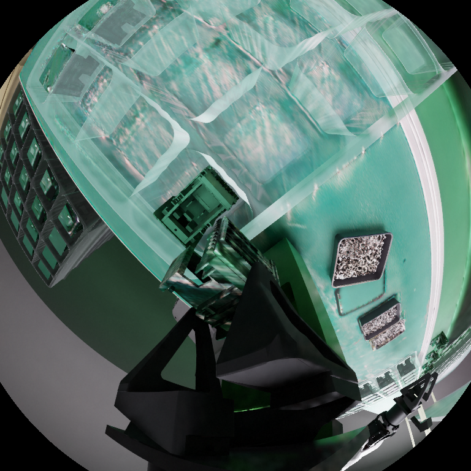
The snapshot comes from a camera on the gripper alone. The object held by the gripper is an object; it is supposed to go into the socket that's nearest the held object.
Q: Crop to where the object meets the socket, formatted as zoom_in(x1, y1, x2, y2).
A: zoom_in(130, 210, 340, 420)
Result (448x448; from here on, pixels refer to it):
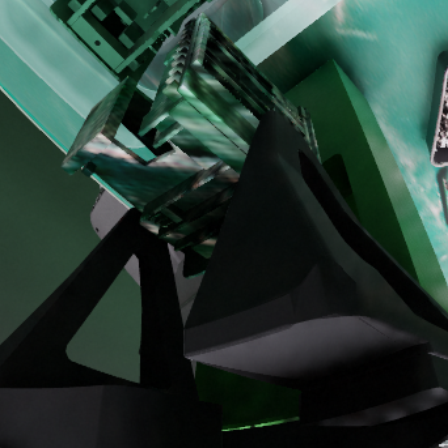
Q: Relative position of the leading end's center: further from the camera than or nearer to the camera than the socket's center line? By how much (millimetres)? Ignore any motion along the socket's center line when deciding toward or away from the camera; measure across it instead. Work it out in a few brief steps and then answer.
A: Leading end at (250,195), socket at (285,240)
Gap along the axis ≈ 25.0 mm
Pushed straight in, it lands at (292,229)
Its miss has a component of 0.9 px further from the camera
Scale that way ≈ 1.63 px/mm
Offset = 0.9 / 1.63 = 0.6 mm
Answer: 0.6 mm further
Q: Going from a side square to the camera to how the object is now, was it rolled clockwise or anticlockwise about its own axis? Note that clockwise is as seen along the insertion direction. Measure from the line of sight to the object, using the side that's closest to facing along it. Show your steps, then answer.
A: Across its leading end, its midline runs from (191,228) to (319,153)
Square to the camera, that would run from (196,257) to (302,131)
So it's rolled about 33° clockwise
Answer: clockwise
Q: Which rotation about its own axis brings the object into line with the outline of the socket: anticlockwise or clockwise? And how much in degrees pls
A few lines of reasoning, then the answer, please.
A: Across its leading end, its midline runs from (191,228) to (319,153)
Matched to the socket, that would run from (191,229) to (319,152)
So it's rolled about 1° clockwise
Answer: 1° anticlockwise
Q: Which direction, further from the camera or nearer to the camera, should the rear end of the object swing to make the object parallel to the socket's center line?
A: further
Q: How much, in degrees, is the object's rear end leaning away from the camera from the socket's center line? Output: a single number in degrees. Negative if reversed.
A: -2
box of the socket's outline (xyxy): [220, 150, 372, 331]
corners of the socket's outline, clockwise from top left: (227,220), (340,150), (372,265), (220,331)
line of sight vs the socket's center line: 50°
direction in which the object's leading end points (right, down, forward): [0.67, 0.68, 0.31]
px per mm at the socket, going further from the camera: 1.6
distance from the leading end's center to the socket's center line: 5.1 mm
